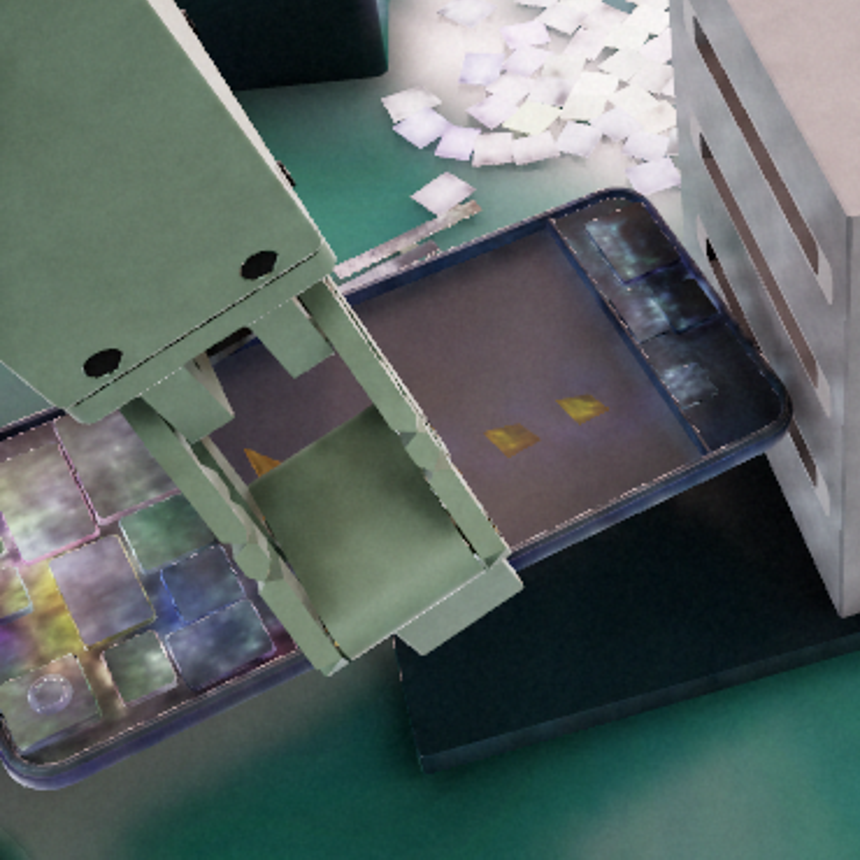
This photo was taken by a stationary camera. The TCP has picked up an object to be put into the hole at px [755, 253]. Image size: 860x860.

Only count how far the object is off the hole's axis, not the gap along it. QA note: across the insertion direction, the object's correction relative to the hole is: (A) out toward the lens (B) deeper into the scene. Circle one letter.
A
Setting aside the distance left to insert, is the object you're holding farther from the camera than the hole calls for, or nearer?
Farther
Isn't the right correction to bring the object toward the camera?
Yes
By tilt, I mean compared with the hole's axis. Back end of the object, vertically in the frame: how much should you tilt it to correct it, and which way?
8°, up
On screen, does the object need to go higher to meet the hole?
Yes
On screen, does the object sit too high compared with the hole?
No
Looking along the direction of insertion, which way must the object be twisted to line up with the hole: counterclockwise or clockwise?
counterclockwise
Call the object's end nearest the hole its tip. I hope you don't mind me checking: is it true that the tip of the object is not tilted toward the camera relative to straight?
Yes
